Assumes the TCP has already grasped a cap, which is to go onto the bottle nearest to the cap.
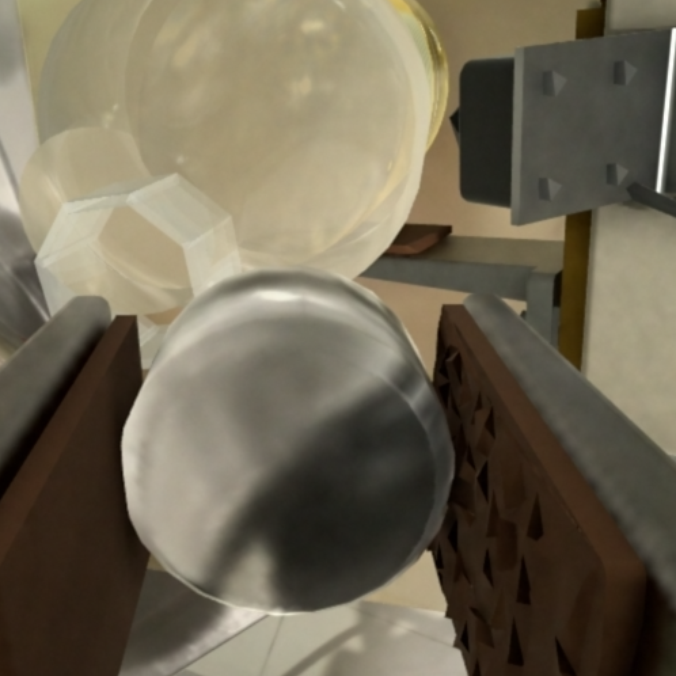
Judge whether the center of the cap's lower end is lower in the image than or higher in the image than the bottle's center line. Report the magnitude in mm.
lower, 5 mm

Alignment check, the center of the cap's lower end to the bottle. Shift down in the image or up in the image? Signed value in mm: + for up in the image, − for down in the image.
5

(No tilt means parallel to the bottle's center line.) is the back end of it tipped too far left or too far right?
right

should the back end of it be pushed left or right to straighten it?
left

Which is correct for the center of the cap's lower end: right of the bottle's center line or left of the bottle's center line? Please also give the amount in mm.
right, 28 mm

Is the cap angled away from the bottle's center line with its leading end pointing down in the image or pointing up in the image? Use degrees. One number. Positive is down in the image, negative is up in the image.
1

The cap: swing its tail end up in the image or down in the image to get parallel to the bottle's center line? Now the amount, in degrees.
down, 1 degree
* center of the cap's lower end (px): (288, 403)
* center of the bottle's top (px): (120, 288)
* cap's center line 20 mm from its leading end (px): (287, 491)
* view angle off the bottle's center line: 29 degrees
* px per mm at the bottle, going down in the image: 7.5
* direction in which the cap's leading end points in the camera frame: [-0.02, -0.47, 0.88]
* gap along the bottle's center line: 20 mm
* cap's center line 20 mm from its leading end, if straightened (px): (233, 492)
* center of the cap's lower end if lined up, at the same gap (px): (47, 336)
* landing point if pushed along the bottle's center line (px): (324, 343)
